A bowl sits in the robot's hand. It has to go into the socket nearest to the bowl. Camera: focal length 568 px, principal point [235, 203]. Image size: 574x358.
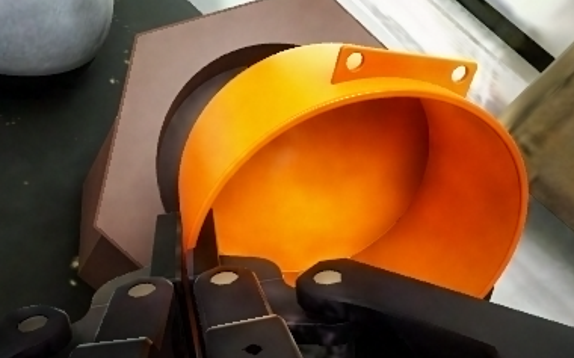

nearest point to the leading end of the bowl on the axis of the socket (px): [297, 156]
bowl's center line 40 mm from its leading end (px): [356, 250]

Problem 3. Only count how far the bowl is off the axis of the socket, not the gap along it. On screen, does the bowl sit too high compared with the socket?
No

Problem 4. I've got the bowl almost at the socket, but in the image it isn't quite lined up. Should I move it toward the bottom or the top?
top
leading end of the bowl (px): [308, 170]

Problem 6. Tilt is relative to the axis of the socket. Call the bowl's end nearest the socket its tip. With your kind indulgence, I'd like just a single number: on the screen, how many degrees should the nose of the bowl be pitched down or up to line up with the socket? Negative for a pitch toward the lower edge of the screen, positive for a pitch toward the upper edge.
-35°

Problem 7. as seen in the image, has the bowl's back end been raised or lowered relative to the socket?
it's been lowered.
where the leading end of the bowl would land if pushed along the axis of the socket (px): [290, 178]

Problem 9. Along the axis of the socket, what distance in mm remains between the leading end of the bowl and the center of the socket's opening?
Can't tell exactly when looking along the axis: probably 12 to 33 mm. A look from the side would settle it.

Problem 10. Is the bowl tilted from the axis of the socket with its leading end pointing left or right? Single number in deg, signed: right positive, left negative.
-6

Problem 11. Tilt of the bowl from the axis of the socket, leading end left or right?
left
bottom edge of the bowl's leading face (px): [286, 269]
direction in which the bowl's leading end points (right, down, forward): [-0.18, -0.54, 0.82]
